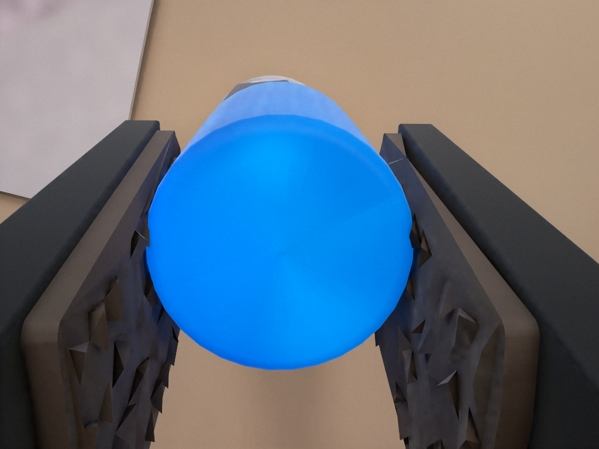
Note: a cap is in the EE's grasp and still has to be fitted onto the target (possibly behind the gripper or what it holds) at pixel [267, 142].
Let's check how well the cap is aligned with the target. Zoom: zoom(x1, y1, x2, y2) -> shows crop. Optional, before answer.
zoom(110, 0, 430, 320)
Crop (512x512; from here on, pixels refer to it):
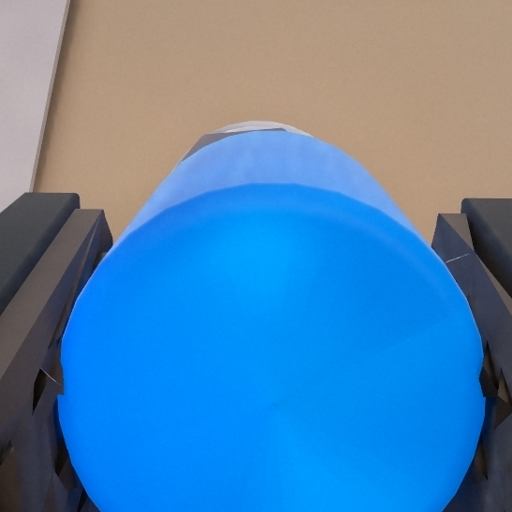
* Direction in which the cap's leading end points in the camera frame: [-0.03, -0.29, 0.96]
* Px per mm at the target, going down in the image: 10.9
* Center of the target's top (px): (251, 228)
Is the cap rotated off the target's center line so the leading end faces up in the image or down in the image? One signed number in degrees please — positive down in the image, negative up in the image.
-9
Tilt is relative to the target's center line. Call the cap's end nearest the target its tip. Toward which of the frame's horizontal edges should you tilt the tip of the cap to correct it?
Toward the bottom edge
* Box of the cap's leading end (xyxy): [134, 130, 404, 395]
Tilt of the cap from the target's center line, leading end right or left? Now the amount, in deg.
Left, 1 degree
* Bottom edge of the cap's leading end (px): (271, 396)
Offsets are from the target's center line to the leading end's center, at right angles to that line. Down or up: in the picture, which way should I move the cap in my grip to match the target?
up
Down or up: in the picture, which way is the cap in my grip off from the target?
down
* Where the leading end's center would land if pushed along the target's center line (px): (271, 265)
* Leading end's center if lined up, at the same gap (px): (250, 229)
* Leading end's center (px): (270, 268)
